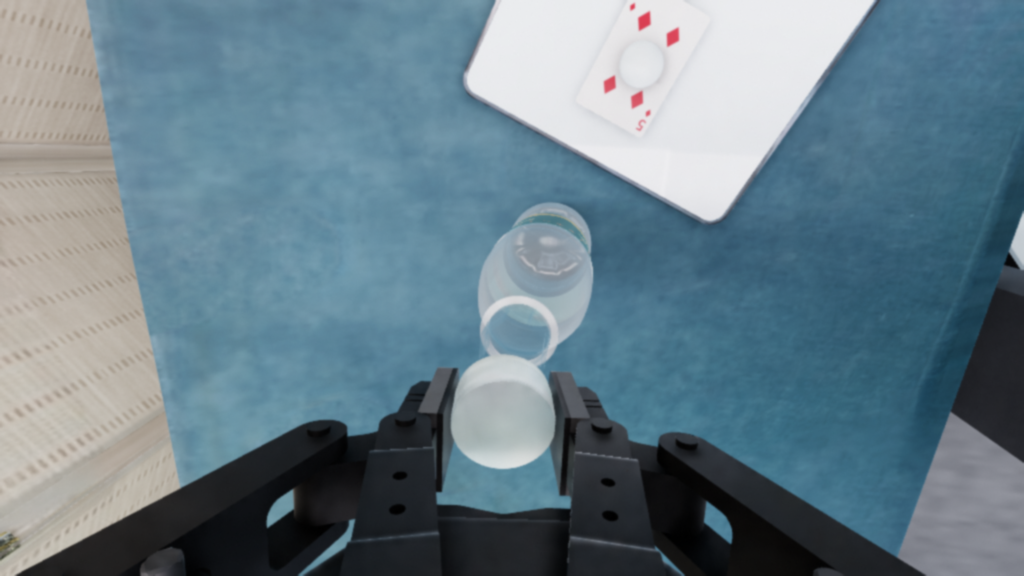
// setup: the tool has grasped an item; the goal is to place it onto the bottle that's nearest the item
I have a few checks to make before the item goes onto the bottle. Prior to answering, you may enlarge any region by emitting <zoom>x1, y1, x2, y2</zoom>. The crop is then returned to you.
<zoom>390, 300, 600, 510</zoom>
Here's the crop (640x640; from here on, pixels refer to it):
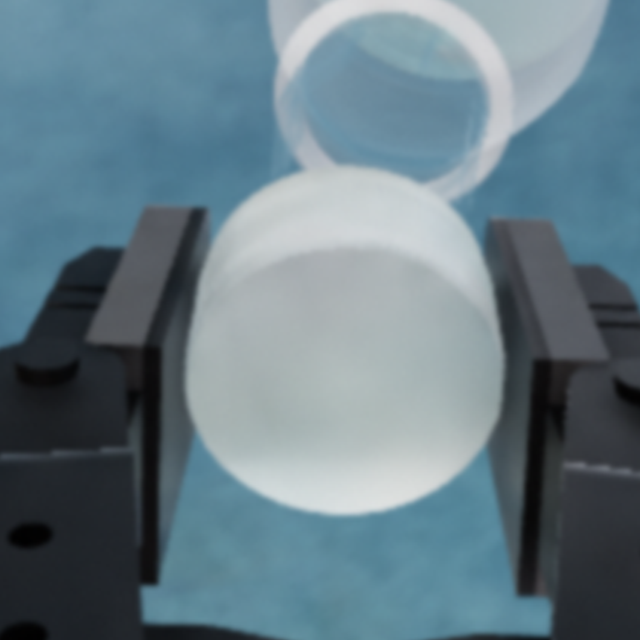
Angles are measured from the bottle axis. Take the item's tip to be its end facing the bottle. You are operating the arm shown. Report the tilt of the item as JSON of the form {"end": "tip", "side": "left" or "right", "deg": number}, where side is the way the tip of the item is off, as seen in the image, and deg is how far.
{"end": "tip", "side": "left", "deg": 10}
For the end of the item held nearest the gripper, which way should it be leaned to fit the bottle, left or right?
left
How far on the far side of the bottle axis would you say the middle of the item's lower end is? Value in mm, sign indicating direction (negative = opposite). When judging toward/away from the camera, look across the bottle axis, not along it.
7.6
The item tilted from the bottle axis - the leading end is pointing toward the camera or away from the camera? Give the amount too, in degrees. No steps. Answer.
0°
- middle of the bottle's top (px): (372, 157)
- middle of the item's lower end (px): (345, 291)
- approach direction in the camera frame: [0.15, -0.27, 0.95]
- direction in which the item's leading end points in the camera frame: [-0.01, -0.33, 0.94]
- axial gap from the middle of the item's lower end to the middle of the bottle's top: 17.8 mm
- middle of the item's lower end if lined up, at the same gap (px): (348, 225)
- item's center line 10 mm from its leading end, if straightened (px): (328, 341)
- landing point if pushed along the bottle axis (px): (369, 217)
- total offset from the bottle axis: 7.8 mm
